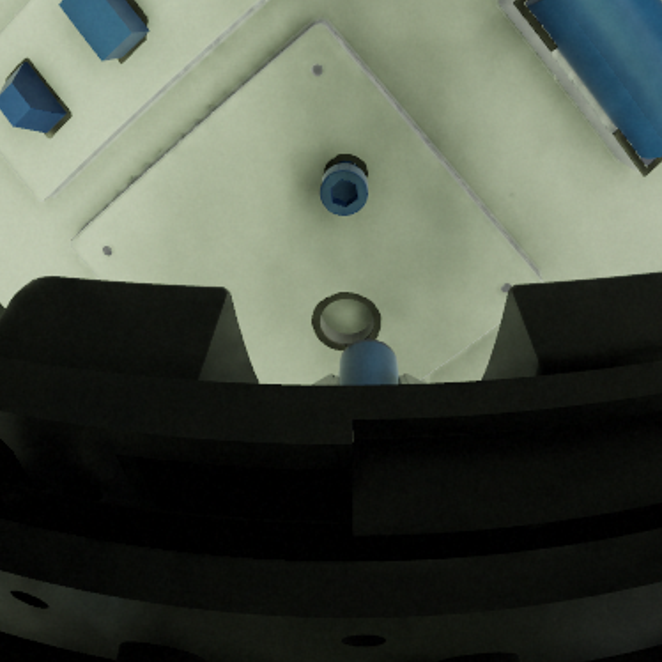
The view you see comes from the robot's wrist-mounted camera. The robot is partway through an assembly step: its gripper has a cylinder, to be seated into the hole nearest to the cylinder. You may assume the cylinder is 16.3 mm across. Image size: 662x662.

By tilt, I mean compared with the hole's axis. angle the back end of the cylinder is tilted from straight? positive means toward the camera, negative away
+5°

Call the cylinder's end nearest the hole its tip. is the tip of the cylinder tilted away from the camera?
yes

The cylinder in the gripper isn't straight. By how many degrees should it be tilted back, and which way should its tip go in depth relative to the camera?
5°, tip toward the camera

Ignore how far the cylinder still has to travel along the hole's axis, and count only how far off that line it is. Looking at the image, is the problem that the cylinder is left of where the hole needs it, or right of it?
It's right of it.

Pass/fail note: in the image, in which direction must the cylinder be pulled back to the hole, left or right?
Left
